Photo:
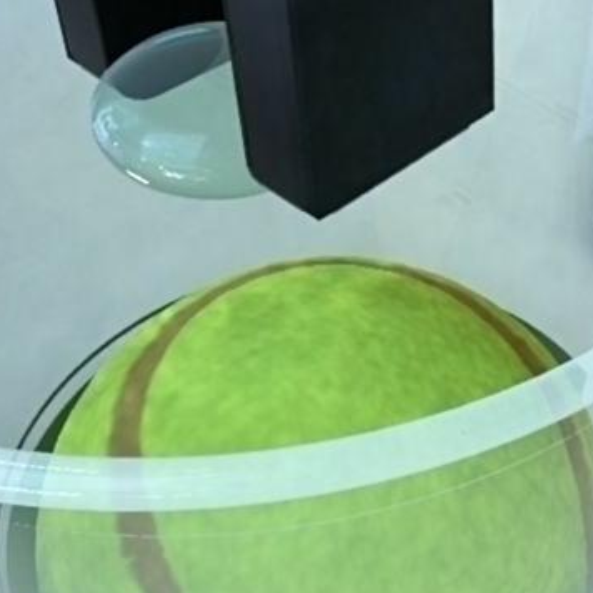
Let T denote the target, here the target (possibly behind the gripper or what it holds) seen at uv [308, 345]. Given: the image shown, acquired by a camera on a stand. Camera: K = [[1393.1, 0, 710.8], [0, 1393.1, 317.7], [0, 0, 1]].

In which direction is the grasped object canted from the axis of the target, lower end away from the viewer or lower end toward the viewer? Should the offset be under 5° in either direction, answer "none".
none
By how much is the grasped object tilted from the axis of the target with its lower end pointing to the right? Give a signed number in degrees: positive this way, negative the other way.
-1
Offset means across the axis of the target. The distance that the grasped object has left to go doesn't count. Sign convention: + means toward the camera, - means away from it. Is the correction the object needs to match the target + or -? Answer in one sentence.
The correction is -.
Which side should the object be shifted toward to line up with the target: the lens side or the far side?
the far side
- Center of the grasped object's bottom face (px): [227, 136]
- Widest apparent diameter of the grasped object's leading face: 245 px
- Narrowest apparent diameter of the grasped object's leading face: 143 px
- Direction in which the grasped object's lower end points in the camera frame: [-0.11, 0.70, 0.70]
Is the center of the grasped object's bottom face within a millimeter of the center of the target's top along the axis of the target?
No
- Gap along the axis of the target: 29 mm
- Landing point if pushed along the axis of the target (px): [272, 361]
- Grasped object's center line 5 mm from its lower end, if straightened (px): [218, 89]
